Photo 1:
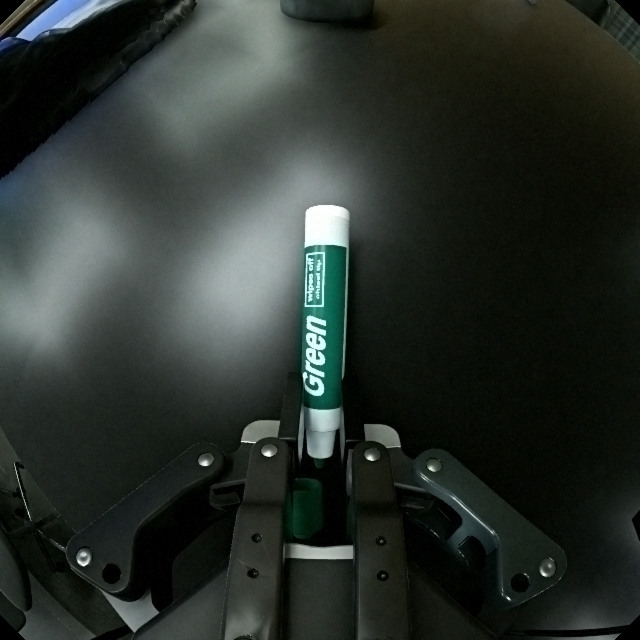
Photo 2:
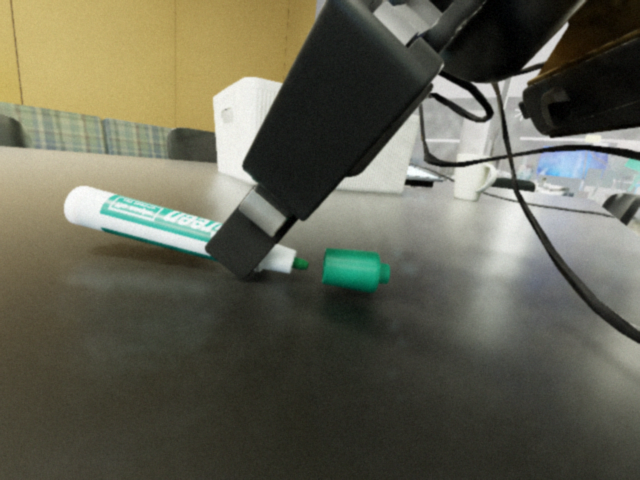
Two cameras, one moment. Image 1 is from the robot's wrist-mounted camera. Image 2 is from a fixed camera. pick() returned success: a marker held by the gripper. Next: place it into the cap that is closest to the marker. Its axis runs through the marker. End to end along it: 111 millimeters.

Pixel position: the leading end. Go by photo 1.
(319, 467)
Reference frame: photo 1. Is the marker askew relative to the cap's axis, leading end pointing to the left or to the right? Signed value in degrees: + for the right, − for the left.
-4
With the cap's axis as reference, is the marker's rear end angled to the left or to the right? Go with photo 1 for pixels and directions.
right
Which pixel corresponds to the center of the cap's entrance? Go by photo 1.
(303, 484)
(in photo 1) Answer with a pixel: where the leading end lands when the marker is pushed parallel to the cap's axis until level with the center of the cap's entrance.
(320, 480)
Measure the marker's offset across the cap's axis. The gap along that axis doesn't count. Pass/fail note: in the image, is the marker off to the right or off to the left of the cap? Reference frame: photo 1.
Off to the right
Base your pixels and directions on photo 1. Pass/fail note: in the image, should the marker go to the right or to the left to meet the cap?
To the left
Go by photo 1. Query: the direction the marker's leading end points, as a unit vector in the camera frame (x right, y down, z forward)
[-0.03, 1.00, 0.01]
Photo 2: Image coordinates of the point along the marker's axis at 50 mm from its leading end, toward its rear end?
(204, 238)
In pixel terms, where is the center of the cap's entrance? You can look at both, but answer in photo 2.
(324, 265)
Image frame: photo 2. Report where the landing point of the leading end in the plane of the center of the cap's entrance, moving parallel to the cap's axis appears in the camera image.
(323, 267)
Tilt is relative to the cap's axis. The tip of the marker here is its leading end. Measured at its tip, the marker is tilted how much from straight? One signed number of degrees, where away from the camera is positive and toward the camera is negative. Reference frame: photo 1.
+8°
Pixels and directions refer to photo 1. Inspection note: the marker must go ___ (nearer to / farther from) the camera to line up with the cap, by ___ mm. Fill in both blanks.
Nearer to, 3.3 mm
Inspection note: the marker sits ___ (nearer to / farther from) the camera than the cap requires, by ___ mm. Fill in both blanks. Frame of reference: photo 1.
Farther from, 3.3 mm
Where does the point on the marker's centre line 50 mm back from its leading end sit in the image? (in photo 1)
(323, 358)
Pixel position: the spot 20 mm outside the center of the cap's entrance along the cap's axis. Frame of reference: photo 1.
(300, 442)
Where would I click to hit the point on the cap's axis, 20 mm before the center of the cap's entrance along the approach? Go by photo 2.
(278, 260)
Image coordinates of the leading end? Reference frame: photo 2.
(308, 266)
